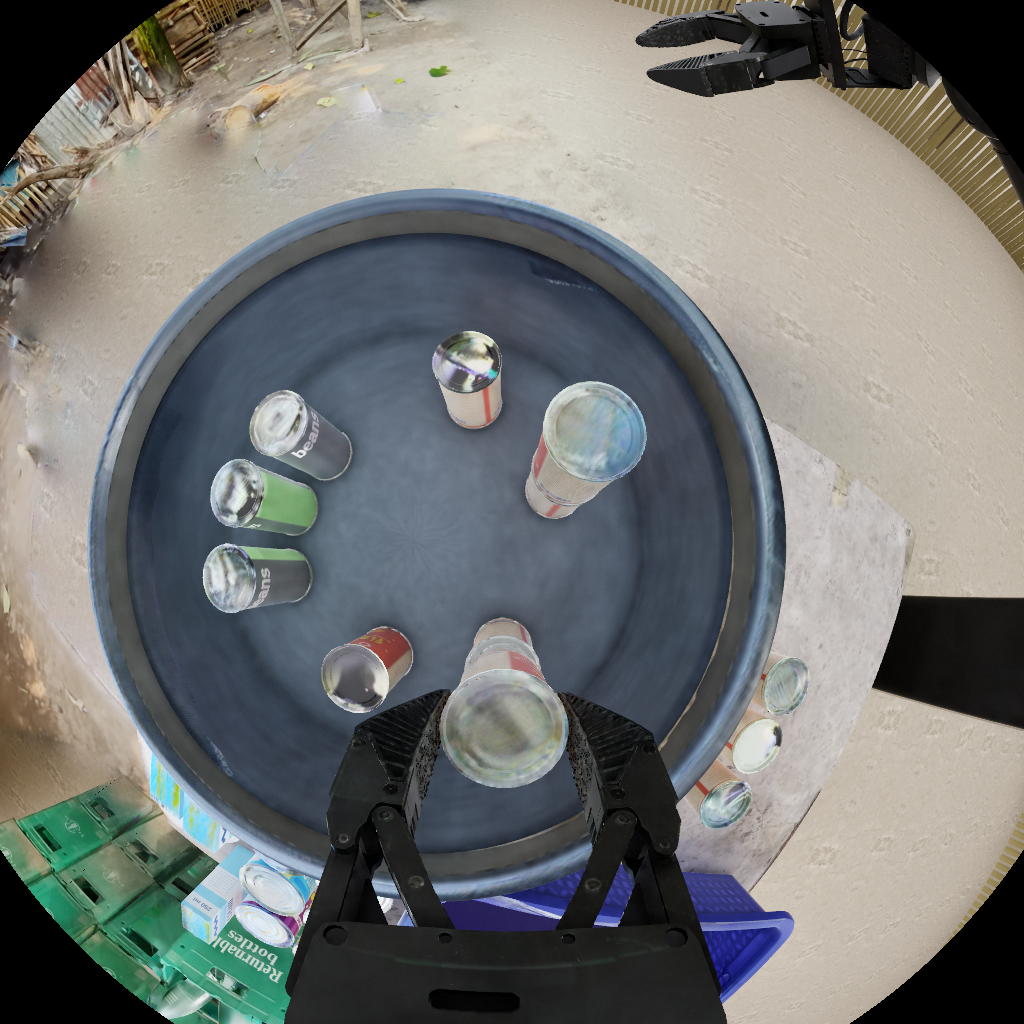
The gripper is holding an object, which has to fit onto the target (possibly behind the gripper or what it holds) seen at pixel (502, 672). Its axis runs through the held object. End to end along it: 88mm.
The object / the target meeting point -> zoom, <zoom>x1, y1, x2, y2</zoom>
<zoom>440, 620, 650, 830</zoom>
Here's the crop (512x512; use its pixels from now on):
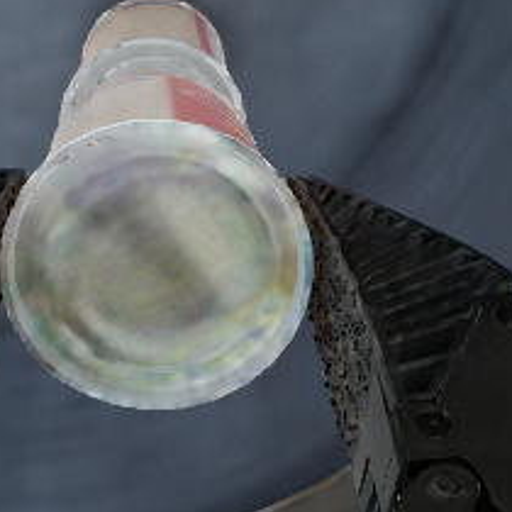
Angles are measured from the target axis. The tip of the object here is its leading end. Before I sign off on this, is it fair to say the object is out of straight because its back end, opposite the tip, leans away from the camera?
No
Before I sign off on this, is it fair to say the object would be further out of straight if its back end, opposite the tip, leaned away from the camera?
No
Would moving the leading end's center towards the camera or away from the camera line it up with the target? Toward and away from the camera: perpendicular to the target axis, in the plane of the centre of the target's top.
towards
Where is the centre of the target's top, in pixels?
(152, 127)
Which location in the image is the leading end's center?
(153, 169)
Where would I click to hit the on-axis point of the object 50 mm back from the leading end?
(154, 217)
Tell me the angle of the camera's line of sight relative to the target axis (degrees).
15 degrees
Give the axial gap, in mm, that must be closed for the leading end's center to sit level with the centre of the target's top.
Hard to tell from this far: roughly 22 to 52 mm. A closer look would settle it.
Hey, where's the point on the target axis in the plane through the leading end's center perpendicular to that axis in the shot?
(152, 160)
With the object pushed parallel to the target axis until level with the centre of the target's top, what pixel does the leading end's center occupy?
(153, 135)
